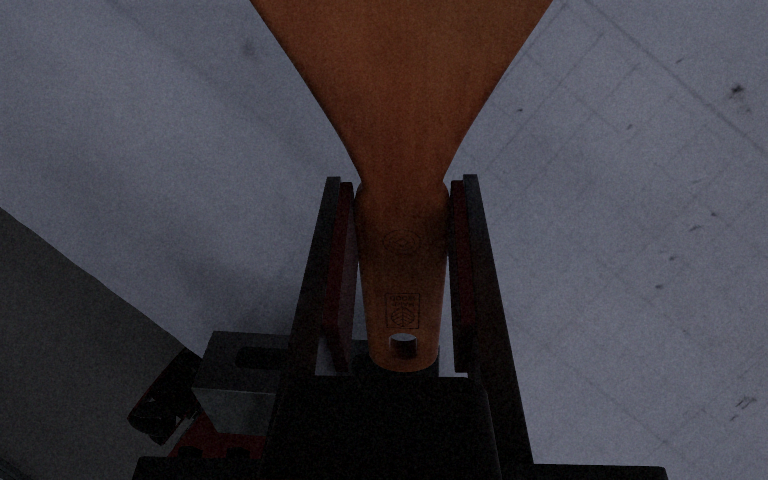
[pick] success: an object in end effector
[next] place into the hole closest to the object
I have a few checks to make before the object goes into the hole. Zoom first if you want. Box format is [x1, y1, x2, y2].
[240, 180, 500, 440]
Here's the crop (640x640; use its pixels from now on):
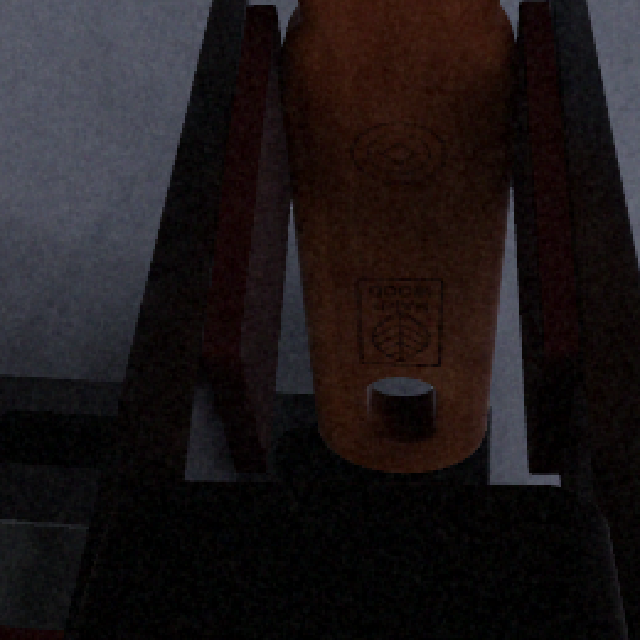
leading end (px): (402, 454)
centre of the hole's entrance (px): (358, 459)
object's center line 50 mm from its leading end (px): (400, 271)
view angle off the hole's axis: 30°
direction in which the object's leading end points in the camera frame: [0.03, 0.65, 0.76]
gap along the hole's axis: 1.6 mm
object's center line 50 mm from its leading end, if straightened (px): (400, 251)
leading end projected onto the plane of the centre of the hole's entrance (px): (402, 459)

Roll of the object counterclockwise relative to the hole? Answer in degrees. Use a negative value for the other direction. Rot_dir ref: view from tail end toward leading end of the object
3

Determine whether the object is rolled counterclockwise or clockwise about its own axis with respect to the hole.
counterclockwise

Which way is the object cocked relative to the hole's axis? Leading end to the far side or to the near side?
far side

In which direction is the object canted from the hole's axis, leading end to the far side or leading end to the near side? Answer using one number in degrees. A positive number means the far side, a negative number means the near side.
4

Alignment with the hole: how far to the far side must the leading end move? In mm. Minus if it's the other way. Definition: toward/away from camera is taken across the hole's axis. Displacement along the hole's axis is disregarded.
0.3

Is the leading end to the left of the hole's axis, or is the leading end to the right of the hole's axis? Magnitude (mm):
right, 6.9 mm
